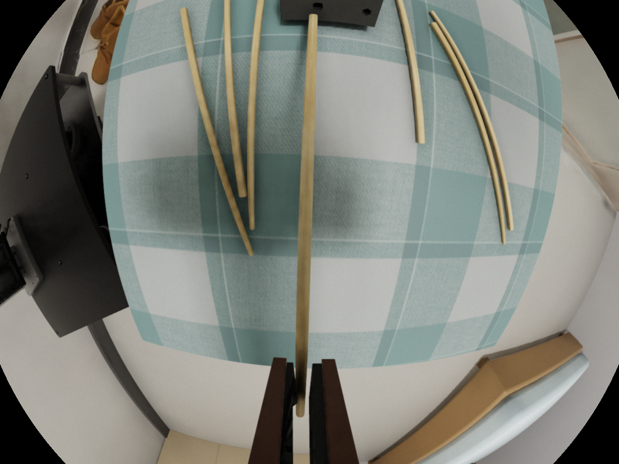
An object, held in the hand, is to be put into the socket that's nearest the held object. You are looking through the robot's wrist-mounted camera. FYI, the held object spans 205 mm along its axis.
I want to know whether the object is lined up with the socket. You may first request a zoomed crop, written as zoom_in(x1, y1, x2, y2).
zoom_in(270, 0, 370, 100)
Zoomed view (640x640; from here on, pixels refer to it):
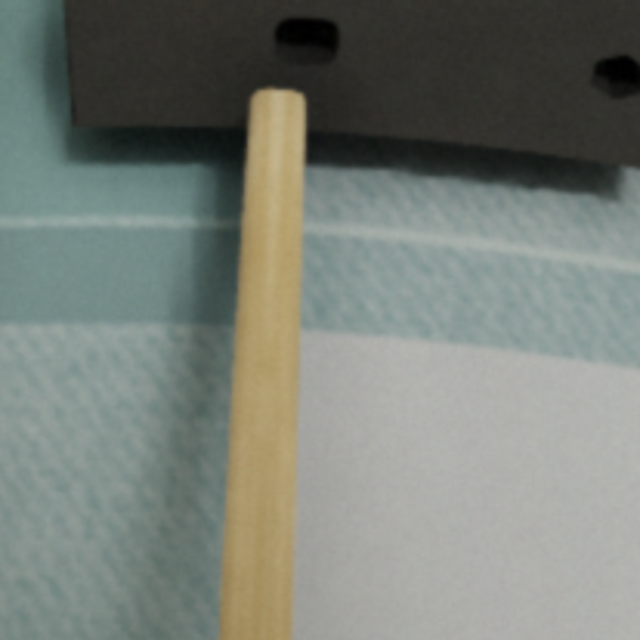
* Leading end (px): (277, 107)
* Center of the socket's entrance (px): (306, 41)
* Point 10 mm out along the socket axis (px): (305, 90)
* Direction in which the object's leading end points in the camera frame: [0.03, -0.99, 0.11]
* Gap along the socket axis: 5.3 mm
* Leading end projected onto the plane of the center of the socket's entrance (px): (278, 81)
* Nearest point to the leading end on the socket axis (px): (306, 67)
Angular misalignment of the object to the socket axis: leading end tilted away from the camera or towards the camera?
Away
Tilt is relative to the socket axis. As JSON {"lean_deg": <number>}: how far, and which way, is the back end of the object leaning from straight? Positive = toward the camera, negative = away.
{"lean_deg": 3}
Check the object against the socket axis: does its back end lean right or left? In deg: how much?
0°
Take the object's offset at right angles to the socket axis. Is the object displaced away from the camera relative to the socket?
Yes
